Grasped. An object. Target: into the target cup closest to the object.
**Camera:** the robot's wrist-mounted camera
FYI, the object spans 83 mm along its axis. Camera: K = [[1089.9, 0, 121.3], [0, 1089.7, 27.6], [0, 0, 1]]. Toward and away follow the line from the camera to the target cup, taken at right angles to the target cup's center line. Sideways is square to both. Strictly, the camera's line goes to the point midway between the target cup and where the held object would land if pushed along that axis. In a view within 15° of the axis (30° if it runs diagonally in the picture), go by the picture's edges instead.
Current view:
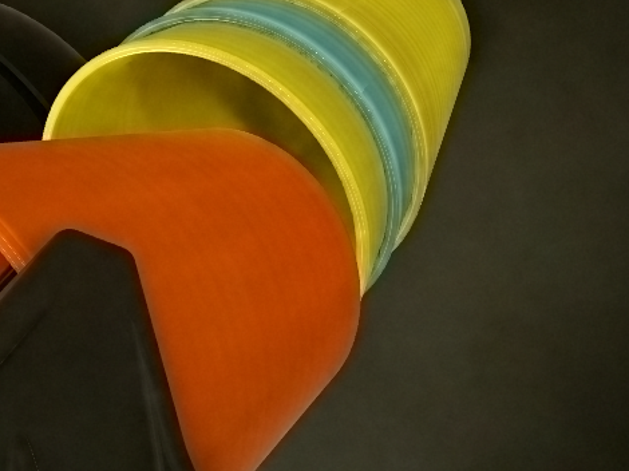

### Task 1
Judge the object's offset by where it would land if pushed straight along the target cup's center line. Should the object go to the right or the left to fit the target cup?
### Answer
It should go to the left.
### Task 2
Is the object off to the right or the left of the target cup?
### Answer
It's off to the right.
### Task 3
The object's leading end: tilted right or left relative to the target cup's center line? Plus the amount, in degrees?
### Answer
Right, 14°
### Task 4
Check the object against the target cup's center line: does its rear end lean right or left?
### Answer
Left
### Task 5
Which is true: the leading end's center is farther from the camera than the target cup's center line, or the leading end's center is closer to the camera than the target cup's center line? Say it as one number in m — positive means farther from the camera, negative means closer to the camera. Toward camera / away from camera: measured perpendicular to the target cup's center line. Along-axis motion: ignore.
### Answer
-0.0095
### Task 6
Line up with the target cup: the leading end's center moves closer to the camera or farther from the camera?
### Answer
Farther
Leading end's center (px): [239, 263]
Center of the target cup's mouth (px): [190, 213]
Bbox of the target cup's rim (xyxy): [50, 51, 355, 365]
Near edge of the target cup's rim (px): [289, 106]
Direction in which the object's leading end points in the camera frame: [0.65, -0.12, 0.75]
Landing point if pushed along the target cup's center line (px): [263, 236]
